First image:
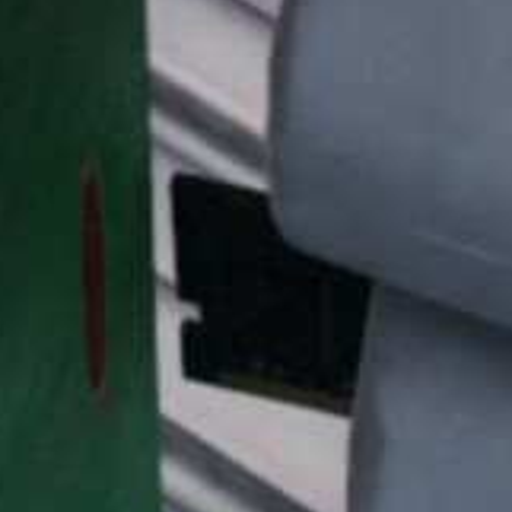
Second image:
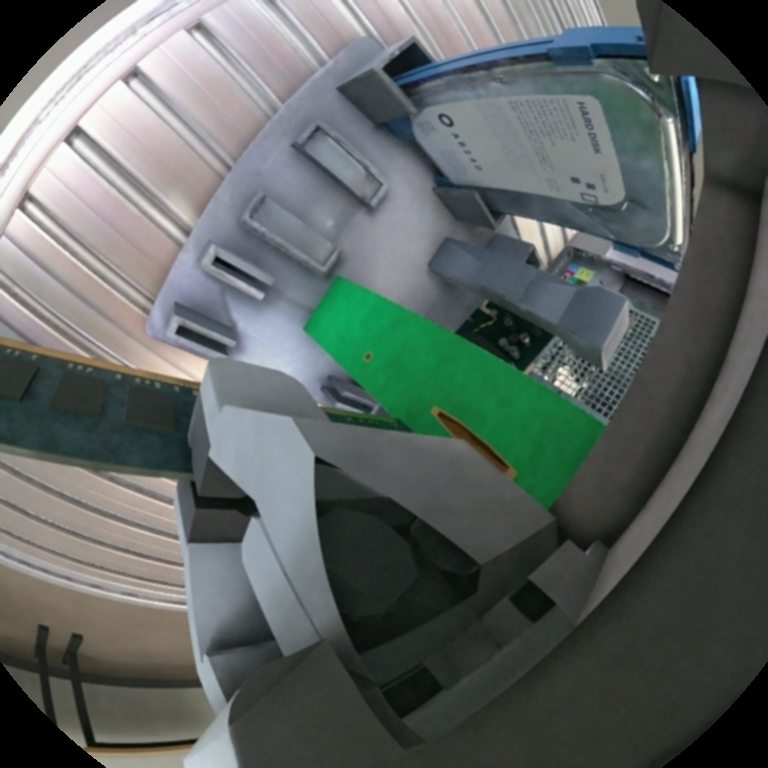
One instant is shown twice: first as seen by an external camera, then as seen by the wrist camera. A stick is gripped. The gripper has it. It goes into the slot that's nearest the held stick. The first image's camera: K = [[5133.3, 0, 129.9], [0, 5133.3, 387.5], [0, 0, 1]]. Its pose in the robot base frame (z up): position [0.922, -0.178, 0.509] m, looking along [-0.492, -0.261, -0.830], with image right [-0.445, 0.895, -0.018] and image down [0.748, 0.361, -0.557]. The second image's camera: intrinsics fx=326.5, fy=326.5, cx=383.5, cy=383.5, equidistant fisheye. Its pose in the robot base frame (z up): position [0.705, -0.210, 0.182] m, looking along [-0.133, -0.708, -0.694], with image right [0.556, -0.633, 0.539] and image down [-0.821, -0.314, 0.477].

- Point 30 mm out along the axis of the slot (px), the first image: (401, 407)
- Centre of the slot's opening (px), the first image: (94, 284)
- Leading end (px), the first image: (177, 277)
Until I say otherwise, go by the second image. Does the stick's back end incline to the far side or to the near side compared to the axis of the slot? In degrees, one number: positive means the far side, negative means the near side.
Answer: 1
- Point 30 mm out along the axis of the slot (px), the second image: (418, 418)
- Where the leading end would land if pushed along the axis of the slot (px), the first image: (148, 266)
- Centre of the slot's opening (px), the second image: (470, 440)
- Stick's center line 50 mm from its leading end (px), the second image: (293, 434)
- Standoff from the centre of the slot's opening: 3 mm
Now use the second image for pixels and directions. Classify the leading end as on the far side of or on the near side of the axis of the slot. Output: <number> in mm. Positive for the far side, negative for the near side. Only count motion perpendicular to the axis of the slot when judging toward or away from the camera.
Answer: 13
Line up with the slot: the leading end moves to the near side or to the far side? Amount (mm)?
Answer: Near side, 13 mm
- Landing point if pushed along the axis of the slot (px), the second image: (430, 447)
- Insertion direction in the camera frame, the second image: [0.63, 0.31, 0.71]
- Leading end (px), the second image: (426, 445)
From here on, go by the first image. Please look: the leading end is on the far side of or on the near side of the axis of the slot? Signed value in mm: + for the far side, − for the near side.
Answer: 14
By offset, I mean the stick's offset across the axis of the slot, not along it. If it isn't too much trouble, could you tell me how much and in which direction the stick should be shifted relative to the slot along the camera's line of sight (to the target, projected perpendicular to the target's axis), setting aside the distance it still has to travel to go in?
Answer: 14 mm toward the camera
